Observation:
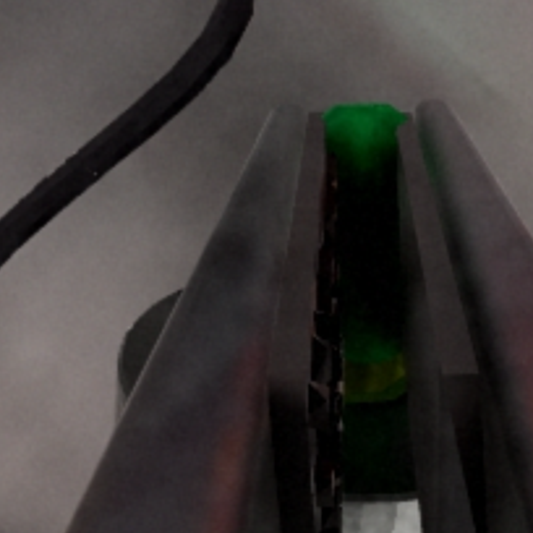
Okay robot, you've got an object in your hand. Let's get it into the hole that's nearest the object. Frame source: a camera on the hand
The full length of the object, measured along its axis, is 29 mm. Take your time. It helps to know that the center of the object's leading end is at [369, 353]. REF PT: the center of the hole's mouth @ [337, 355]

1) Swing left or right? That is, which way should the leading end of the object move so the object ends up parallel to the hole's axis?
Left
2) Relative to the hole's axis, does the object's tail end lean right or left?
Left
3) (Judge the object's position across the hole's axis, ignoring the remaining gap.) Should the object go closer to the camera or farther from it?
Farther
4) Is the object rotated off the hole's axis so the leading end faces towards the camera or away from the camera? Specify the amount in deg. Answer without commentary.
Towards, 7 deg
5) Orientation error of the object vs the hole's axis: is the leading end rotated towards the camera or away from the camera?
Towards
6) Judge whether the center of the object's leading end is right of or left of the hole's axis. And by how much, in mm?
Right, 3.7 mm
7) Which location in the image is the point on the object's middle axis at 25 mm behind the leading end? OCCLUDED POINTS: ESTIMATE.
[362, 138]
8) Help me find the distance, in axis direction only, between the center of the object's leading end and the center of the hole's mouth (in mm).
2.7 mm
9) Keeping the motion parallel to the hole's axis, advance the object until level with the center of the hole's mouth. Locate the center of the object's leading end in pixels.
[366, 373]
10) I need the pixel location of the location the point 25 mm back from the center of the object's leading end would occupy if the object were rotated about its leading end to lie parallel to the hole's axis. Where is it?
[407, 146]
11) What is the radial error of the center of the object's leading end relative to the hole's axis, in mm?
4.7 mm
